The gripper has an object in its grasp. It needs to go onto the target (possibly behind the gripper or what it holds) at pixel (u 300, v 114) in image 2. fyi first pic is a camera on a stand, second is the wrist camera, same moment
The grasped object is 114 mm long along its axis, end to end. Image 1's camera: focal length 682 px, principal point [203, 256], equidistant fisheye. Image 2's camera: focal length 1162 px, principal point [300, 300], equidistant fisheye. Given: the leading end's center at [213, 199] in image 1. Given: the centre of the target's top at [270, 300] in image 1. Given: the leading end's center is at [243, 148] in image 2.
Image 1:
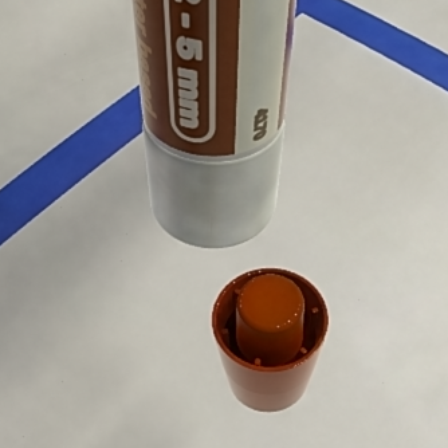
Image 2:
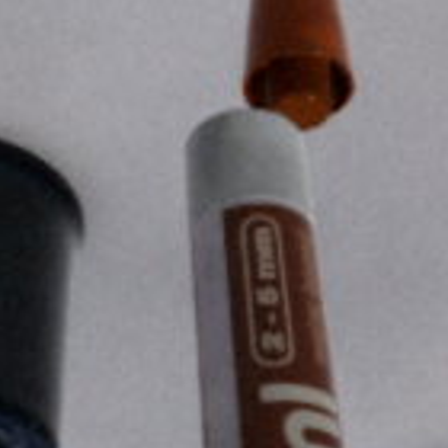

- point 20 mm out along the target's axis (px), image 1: [272, 220]
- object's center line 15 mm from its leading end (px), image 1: [213, 120]
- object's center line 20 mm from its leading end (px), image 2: [254, 258]
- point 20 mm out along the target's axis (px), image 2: [305, 217]
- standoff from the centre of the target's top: 13 mm
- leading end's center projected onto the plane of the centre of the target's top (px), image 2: [242, 82]
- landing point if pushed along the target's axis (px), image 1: [218, 250]
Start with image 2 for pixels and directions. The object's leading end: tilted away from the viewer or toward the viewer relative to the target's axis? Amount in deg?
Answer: 3 degrees away
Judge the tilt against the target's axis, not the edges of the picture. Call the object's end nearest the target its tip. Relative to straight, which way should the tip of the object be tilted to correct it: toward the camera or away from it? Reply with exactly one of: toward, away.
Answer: toward
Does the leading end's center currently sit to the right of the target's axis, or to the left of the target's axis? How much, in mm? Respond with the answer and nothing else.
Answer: 9 mm left
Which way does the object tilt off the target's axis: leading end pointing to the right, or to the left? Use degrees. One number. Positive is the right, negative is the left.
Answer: -3
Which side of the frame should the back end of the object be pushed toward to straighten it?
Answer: Left
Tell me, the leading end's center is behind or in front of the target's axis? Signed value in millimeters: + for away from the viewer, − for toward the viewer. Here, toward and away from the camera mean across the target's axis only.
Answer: -8
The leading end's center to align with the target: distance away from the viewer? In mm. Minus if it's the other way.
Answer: 8
